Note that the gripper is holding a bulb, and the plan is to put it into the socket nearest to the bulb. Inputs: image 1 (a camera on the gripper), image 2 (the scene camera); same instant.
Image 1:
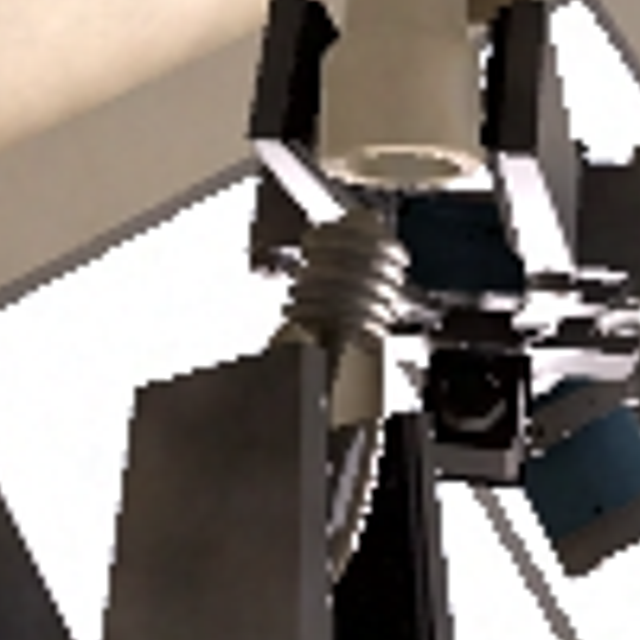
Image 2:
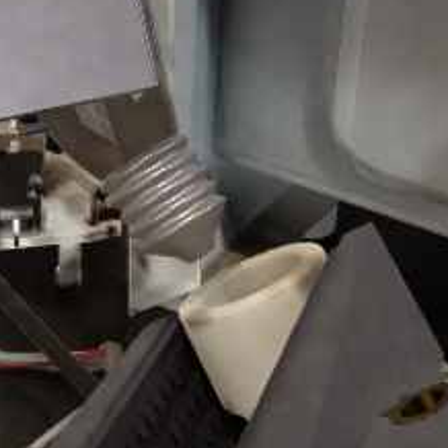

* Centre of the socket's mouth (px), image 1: (400, 169)
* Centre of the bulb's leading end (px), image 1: (366, 210)
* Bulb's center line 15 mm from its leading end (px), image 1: (335, 324)
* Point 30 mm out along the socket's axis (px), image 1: (394, 414)
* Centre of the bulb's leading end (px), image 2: (203, 257)
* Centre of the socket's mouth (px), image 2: (249, 278)
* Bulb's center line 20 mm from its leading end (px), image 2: (123, 131)
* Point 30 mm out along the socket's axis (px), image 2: (154, 76)
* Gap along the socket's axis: 5.1 mm
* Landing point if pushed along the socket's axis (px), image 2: (219, 290)
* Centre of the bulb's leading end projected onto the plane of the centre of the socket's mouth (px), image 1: (368, 171)
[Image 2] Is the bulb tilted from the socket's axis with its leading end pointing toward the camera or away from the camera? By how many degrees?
Toward, 12°
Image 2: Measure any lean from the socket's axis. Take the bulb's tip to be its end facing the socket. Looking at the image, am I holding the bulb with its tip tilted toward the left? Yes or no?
No
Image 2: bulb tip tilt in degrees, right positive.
7
